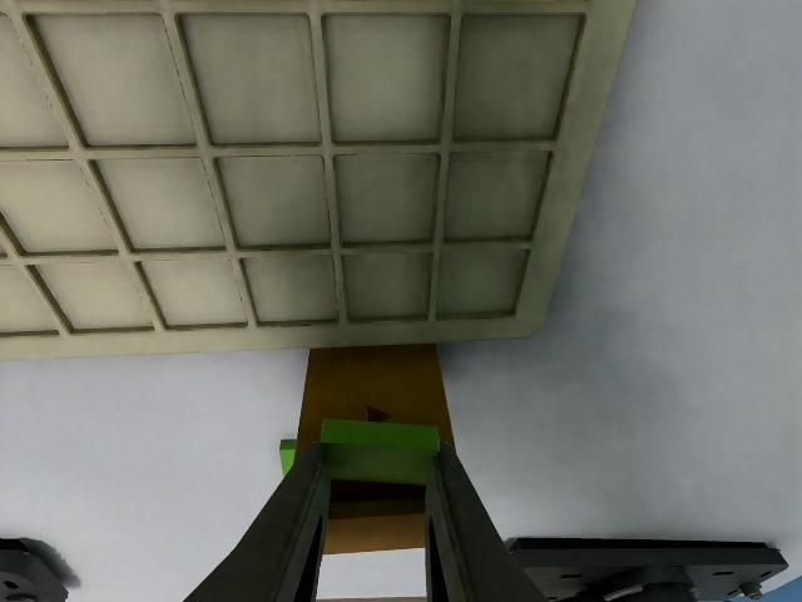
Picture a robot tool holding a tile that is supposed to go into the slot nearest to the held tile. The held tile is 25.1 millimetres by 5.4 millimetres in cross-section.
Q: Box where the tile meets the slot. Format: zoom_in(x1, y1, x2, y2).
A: zoom_in(250, 340, 510, 600)
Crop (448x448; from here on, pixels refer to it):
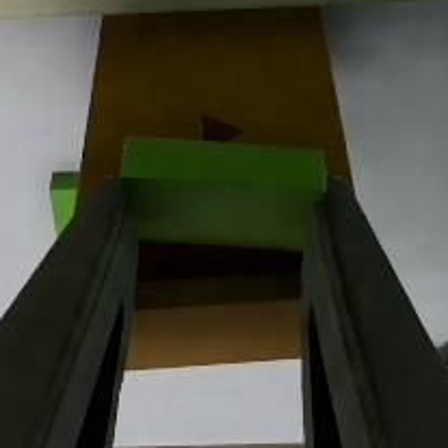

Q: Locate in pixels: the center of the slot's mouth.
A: (218, 242)

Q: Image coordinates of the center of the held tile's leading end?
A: (221, 227)

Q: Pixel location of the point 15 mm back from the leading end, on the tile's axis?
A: (222, 191)

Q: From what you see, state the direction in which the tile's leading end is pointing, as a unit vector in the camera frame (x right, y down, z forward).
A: [-0.06, 0.63, 0.77]

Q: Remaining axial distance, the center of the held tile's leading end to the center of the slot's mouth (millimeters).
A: 5 mm

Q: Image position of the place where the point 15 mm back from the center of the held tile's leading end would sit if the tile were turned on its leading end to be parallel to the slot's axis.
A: (217, 169)

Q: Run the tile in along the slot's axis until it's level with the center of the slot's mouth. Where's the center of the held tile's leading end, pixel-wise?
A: (222, 243)

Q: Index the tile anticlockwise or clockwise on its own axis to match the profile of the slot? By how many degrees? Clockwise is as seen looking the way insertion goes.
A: Anticlockwise, 6°

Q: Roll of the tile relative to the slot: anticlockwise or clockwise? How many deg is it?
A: Clockwise, 6°

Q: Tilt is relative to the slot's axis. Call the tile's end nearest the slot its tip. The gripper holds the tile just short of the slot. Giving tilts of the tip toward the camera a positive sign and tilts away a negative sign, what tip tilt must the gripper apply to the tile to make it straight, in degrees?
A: +13°

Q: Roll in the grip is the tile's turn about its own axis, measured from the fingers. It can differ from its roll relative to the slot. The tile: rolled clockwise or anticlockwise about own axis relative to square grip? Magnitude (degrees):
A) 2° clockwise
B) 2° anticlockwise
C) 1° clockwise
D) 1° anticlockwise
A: A
